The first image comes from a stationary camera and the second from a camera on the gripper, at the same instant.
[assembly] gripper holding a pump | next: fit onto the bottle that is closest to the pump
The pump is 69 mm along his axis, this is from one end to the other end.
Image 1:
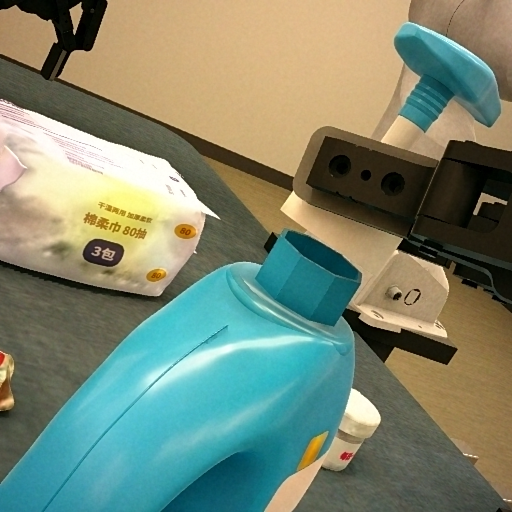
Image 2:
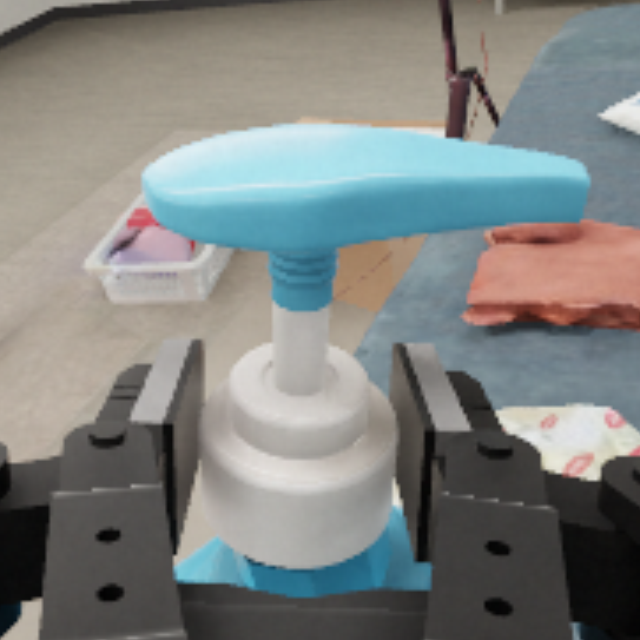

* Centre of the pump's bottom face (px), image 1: (328, 242)
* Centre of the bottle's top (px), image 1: (322, 255)
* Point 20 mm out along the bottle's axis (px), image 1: (356, 199)
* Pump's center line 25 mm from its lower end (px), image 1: (376, 174)
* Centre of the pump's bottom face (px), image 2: (296, 492)
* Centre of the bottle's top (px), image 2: (301, 509)
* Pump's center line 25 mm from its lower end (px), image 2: (299, 385)
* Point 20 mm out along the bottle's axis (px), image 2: (282, 430)
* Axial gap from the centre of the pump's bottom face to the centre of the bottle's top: 4.3 mm
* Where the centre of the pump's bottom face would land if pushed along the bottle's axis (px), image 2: (300, 508)
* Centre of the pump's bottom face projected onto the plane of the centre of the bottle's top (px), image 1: (321, 254)

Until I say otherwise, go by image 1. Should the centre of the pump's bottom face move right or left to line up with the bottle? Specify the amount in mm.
Right, 0.3 mm

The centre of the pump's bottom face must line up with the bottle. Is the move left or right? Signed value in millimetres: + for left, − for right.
-0.3

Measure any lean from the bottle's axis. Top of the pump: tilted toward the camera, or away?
Away

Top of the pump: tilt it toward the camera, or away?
Toward

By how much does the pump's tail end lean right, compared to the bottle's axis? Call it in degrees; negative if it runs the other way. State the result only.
3.6

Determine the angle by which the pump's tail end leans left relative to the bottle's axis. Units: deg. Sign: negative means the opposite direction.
-3.6

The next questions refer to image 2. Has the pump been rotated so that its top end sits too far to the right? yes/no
yes

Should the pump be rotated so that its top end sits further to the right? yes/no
no
